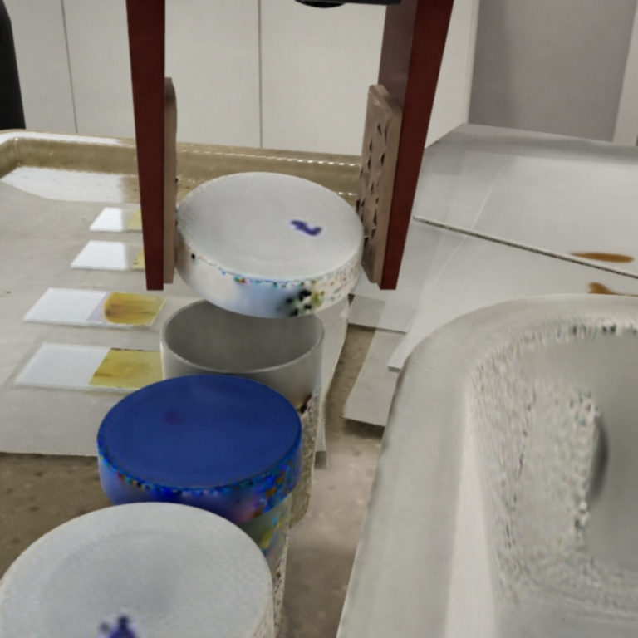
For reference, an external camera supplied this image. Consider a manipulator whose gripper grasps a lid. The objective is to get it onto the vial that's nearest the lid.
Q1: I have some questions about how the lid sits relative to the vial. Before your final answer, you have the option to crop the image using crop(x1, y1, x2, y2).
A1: crop(110, 120, 500, 510)
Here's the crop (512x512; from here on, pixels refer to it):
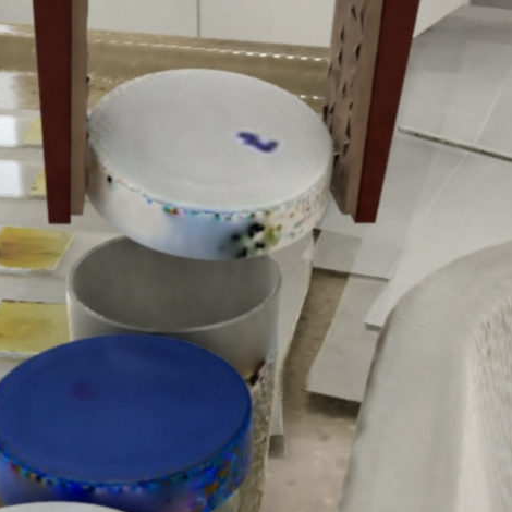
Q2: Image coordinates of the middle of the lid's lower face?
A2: [206, 180]
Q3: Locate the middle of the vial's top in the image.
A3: [174, 274]
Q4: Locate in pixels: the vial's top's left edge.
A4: [65, 276]
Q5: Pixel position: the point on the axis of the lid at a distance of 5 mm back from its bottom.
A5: [208, 157]
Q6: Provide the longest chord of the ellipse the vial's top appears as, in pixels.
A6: 216
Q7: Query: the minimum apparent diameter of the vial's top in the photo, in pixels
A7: 104
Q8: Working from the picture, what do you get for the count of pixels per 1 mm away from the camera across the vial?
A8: 2.7
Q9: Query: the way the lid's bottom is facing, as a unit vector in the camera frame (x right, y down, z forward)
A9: [-0.12, 0.75, 0.65]
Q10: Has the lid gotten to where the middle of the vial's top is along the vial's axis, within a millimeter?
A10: no
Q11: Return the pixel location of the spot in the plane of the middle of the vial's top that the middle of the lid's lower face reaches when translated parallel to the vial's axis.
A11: [207, 270]
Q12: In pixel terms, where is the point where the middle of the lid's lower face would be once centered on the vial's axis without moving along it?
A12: [171, 184]
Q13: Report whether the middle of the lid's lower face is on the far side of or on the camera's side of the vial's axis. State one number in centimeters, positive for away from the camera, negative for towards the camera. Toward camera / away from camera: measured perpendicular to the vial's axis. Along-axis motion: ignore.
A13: 0.1
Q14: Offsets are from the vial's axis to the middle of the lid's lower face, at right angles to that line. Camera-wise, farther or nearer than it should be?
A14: Farther
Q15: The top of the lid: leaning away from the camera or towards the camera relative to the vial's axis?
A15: towards
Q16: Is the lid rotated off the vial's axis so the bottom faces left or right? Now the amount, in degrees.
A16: 5° left
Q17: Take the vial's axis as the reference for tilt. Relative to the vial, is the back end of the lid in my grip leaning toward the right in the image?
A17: Yes
